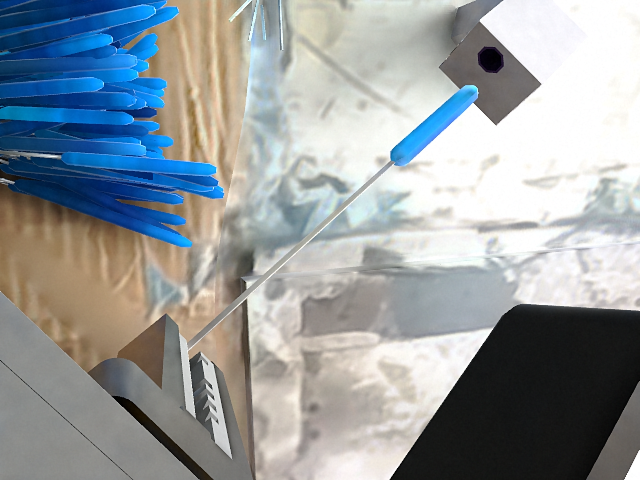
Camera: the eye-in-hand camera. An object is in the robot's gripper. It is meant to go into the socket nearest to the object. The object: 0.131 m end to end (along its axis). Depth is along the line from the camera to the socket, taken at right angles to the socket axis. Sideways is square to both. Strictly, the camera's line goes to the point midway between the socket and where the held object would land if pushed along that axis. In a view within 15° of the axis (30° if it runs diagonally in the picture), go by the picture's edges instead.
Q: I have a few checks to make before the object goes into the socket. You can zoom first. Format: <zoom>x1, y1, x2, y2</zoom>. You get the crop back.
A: <zoom>410, 0, 630, 220</zoom>
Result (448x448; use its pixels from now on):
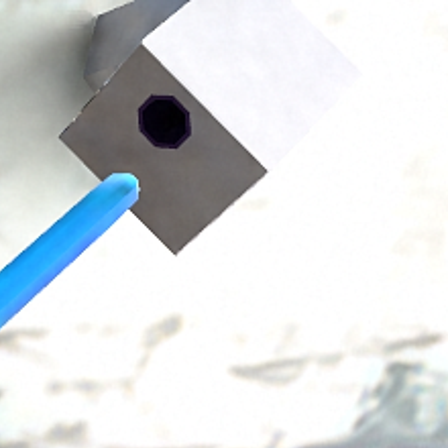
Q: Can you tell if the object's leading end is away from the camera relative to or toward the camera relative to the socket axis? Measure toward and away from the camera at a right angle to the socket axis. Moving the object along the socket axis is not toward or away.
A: Toward
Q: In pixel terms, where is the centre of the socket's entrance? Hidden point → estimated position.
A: x=164, y=122
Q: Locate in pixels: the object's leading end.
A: x=129, y=183
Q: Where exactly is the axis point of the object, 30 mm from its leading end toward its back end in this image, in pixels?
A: x=25, y=277
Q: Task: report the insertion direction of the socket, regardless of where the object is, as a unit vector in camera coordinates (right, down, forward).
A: [0.60, -0.57, 0.55]
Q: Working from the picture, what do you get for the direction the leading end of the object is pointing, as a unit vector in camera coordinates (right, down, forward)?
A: [0.61, -0.56, 0.56]
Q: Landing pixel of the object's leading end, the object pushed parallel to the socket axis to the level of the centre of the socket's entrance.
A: x=220, y=98
